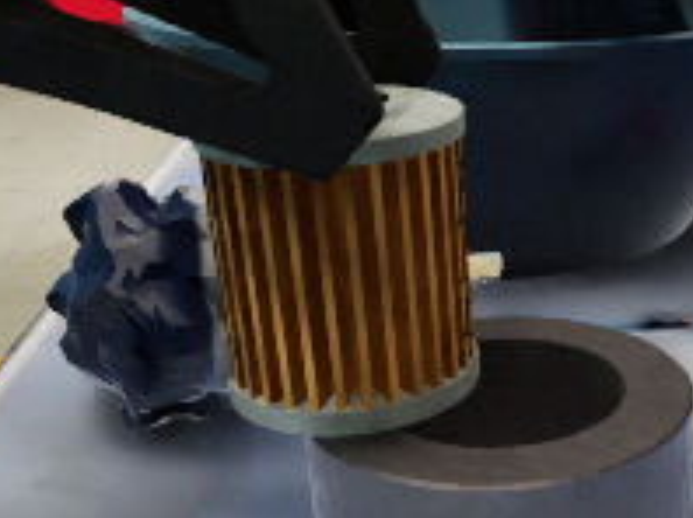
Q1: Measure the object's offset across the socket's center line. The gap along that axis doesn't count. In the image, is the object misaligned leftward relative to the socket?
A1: Yes
